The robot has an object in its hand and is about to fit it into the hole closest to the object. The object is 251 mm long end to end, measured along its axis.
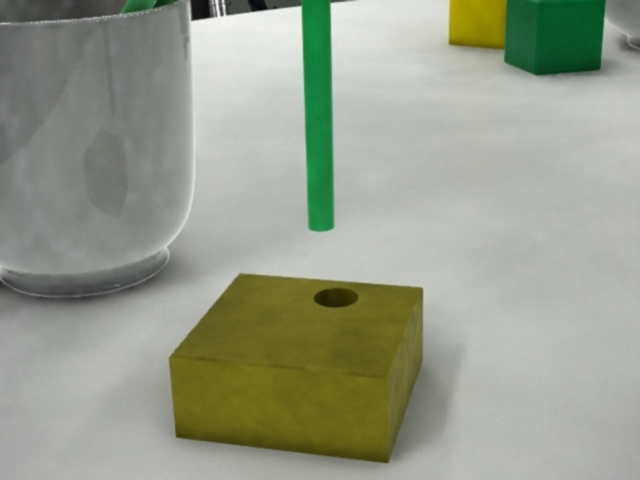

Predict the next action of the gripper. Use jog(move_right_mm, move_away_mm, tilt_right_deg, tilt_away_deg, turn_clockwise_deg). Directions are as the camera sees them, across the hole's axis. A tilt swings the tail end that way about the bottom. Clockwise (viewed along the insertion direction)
jog(3.6, -3.1, 0, 1, 0)
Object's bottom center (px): (321, 226)
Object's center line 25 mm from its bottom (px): (318, 139)
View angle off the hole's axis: 66°
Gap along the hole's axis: 20.4 mm
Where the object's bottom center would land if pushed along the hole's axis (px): (323, 293)
